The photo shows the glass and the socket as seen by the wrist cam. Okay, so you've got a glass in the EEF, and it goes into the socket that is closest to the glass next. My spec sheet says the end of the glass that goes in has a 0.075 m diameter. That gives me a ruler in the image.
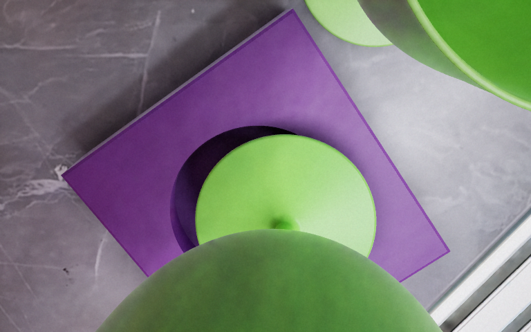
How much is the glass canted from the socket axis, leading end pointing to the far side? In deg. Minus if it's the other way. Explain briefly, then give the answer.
If it were straight, the glass would be seen about 22° from end-on
It's seen about 20° from end-on
Its tail end leans 22 - 20 = 2° to the near side, so its leading end points to the far side
Answer: 2
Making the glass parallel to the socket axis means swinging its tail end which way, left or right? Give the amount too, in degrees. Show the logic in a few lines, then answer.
Leading end at (284, 222)
50 mm back along its center line: (281, 275)
If it were straight, that would be at (296, 280)
The difference has a component of 14.5 px left
At about 3.07 px/mm, that's 14.5 / 3.07 = 4.7 mm
Its tail end leans asin(4.7 / 50) = 5° that way, so its leading end points right
Answer: 5 degrees right
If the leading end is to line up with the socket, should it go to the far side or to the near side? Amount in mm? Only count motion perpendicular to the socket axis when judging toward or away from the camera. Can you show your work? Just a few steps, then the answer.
Leading end at (284, 222), socket at (257, 211)
Gap along the axis ≈ 11.5 mm
Pushed straight in, it lands at (282, 212)
Its miss has a component of 5.1 px to the far side
Scale that way ≈ 2.15 px/mm
Offset = 5.1 / 2.15 = 2.4 mm
Answer: 2.4 mm to the near side
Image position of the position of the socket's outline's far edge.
(268, 288)
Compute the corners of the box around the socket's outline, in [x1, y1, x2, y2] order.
[170, 126, 344, 289]
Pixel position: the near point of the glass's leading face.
(273, 134)
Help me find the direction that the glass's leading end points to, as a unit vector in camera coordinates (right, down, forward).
[0.06, -0.24, 0.97]
